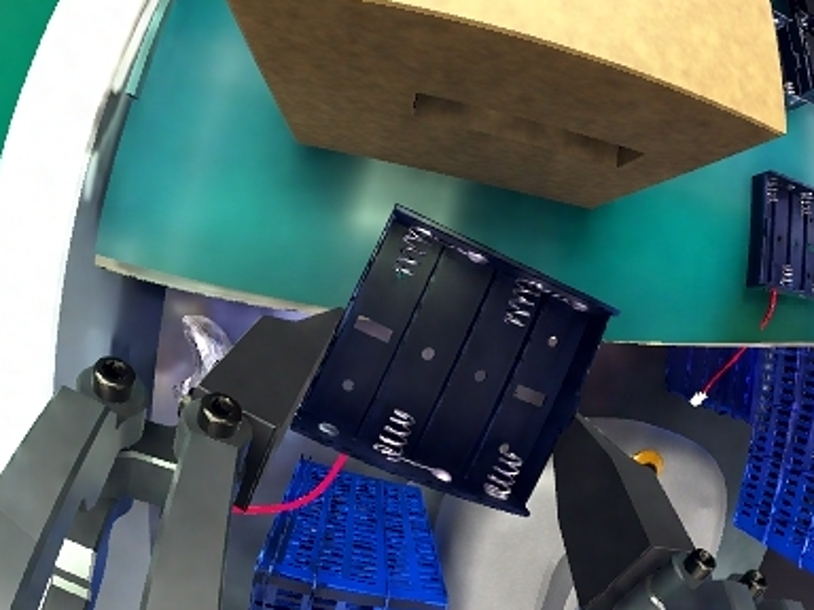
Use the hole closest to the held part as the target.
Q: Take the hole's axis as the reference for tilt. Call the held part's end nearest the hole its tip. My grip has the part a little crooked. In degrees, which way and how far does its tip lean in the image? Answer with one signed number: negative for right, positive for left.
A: -13°
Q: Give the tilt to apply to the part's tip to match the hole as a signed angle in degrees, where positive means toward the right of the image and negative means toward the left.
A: -13°
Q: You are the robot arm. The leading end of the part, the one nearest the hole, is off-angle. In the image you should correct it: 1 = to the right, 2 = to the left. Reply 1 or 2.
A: 2
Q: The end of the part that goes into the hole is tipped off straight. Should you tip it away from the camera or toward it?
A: toward
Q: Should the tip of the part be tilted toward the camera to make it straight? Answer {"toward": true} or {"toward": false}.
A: {"toward": true}
